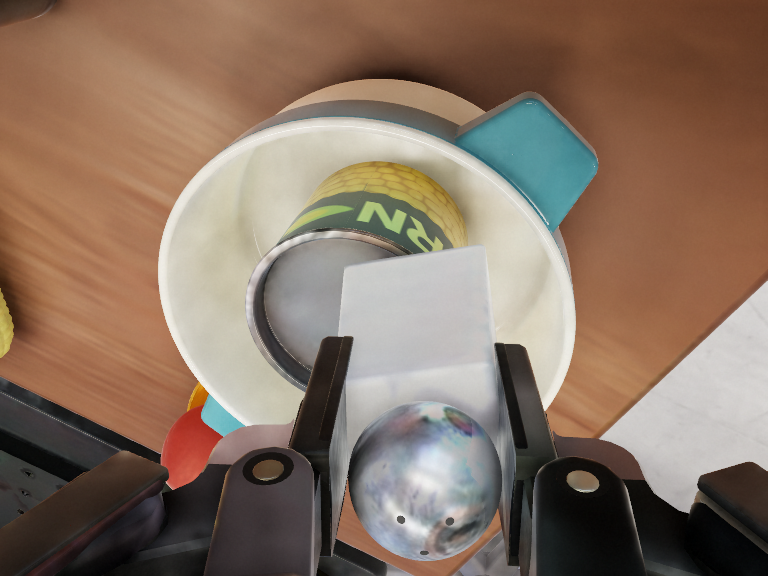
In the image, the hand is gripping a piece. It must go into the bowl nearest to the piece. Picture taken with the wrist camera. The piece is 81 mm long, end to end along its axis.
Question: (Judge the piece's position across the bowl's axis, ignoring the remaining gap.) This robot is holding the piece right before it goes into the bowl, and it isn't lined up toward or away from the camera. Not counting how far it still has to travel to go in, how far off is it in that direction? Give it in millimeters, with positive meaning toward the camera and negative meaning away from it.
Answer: +19.6 mm
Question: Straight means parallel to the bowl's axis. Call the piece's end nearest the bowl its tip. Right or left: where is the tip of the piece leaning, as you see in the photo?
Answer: left
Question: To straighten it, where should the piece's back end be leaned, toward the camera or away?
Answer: It should be leaned away from the camera.
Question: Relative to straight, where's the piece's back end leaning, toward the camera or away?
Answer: It's leaning toward the camera.
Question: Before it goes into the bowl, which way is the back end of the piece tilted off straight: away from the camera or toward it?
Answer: The back end is tilted 11° toward the camera.
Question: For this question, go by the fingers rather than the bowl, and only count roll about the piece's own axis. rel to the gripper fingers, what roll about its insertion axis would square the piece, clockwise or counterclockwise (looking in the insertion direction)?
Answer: clockwise
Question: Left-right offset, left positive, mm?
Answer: -16.4 mm
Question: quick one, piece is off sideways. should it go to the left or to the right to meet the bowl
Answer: to the left
